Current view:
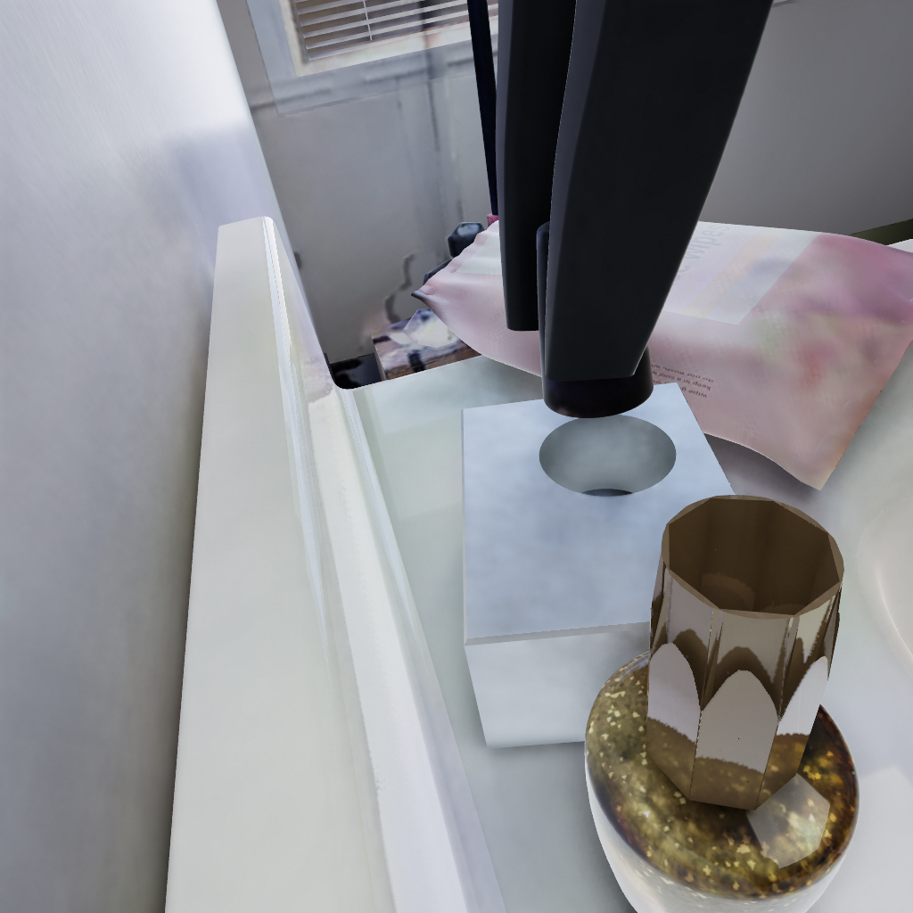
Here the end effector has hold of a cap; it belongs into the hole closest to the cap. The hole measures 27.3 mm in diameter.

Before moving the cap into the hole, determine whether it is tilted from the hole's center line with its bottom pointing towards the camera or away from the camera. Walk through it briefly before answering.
Bottom at (597, 393)
10 mm back along its center line: (593, 349)
If it were straight, that would be at (596, 351)
The difference has a component of 2.5 px away from the camera
At about 2.43 px/mm, that's 2.5 / 2.43 = 1.0 mm
Its upper end leans asin(1.0 / 10) = 6° that way, so its bottom points towards the camera
Final answer: towards
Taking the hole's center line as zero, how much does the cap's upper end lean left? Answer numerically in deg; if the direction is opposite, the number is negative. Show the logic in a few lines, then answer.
Bottom at (597, 393)
10 mm back along its center line: (593, 349)
If it were straight, that would be at (596, 351)
The difference has a component of 3.6 px left
At about 5.03 px/mm, that's 3.6 / 5.03 = 0.7 mm
Its upper end leans asin(0.7 / 10) = 4° that way, so its bottom points right
Final answer: 4
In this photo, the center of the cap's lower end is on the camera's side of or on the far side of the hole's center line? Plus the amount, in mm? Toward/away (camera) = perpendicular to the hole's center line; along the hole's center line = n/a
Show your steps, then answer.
Bottom at (597, 393), hole at (606, 452)
Gap along the axis ≈ 7.2 mm
Pushed straight in, it lands at (598, 421)
Its miss has a component of 31.0 px away from the camera
Scale that way ≈ 2.81 px/mm
Offset = 31.0 / 2.81 = 11.0 mm
Final answer: 11.0 mm to the far side
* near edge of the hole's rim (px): (607, 496)
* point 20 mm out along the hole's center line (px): (605, 367)
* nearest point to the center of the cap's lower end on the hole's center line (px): (605, 423)
